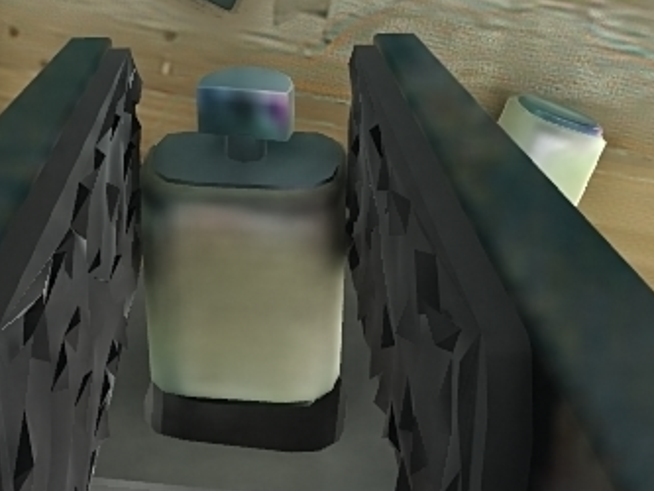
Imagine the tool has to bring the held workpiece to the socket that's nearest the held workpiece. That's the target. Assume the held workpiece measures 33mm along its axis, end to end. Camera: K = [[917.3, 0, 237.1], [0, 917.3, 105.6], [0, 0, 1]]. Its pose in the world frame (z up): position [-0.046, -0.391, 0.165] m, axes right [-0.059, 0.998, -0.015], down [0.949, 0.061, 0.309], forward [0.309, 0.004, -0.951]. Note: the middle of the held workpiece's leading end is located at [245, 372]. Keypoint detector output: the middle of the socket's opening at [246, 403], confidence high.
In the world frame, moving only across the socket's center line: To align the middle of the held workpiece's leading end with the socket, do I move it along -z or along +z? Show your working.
Move right ≈ 0.3 mm, along [0.00, 1.00, 0.04]
Move farther from the camera ≈ -2.0 mm, along [0.00, 0.04, -1.00]
z: 0.3 × 0.04 + -2.0 × -1.0 = 2.0 mm
=> +z
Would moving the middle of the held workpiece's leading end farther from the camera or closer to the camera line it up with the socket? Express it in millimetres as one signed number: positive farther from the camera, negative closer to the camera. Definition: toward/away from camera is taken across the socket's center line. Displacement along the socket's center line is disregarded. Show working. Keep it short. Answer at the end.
Leading end at [245, 372], socket at [246, 403]
Gap along the axis ≈ 2.5 mm
Pushed straight in, it lands at [244, 392]
Its miss has a component of 11.6 px farther from the camera
Scale that way ≈ 5.68 px/mm
Offset = 11.6 / 5.68 = 2.0 mm
=> -2.0
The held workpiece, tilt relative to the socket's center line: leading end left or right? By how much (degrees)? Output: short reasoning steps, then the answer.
Leading end at [245, 372]
30 mm back along its center line: [244, 118]
If it were straight, that would be at [265, 108]
The difference has a component of 19.3 px left
At about 10.41 px/mm, that's 19.3 / 10.41 = 1.9 mm
Its tail end leans asin(1.9 / 30) = 4° that way, so its leading end points right
=> 4° right
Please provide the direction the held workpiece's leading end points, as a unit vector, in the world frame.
[0.99, 0.07, -0.10]
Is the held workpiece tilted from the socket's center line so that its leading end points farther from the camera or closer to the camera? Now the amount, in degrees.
6° farther
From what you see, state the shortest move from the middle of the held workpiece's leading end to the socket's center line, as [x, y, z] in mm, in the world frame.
[0.0, 0.3, 2.1]
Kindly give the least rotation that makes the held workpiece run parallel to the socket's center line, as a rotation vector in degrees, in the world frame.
[0, -6, -4]
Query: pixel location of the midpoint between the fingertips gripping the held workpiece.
[243, 151]
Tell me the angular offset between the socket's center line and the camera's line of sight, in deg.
54
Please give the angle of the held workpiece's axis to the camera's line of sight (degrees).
50
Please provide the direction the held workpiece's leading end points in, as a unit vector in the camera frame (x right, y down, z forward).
[0.01, 0.92, 0.40]
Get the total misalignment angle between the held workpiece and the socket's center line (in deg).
7
